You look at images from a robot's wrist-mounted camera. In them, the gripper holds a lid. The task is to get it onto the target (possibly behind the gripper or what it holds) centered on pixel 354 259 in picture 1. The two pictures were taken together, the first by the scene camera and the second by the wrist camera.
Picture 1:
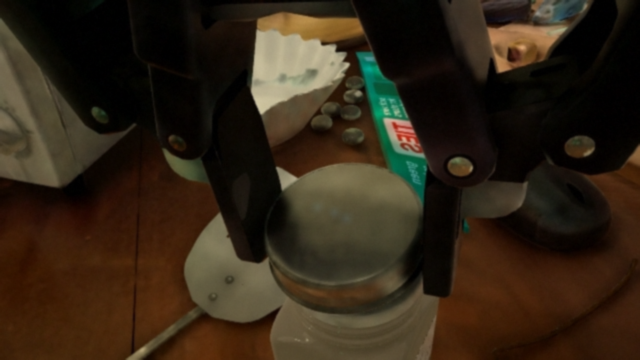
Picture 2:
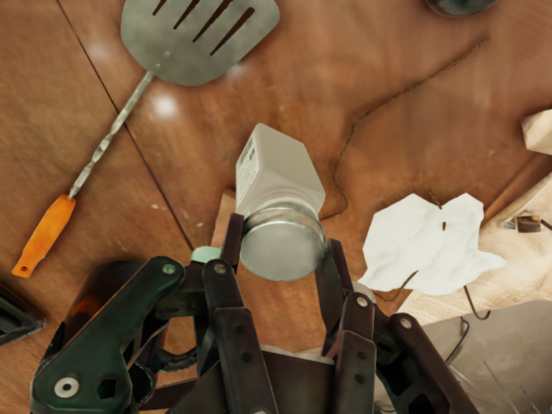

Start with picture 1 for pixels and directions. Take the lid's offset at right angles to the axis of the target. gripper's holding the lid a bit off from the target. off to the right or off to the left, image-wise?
to the left
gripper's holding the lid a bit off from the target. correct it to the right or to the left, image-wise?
to the right
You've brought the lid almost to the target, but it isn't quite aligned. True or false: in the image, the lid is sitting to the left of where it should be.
True
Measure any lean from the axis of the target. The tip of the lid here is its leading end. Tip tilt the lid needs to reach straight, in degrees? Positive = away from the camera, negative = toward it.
-7°
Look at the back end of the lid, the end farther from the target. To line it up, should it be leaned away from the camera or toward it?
Away
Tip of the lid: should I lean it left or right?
Left.
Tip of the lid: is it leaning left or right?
Right.
